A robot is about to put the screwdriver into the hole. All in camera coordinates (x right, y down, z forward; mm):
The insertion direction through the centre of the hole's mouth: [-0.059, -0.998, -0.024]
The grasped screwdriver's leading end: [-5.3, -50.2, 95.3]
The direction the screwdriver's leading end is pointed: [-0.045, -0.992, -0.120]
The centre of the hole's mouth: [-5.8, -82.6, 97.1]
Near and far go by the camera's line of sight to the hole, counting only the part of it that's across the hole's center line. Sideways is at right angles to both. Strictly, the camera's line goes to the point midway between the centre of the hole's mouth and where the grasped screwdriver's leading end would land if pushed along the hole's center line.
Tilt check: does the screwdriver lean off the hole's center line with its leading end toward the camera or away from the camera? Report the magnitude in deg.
Toward, 6°
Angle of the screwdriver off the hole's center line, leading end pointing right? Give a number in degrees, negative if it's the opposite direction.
1
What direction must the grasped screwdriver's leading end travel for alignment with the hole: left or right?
Right
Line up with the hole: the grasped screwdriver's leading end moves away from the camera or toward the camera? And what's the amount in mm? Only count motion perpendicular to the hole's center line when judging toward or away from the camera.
Away, 2.6 mm
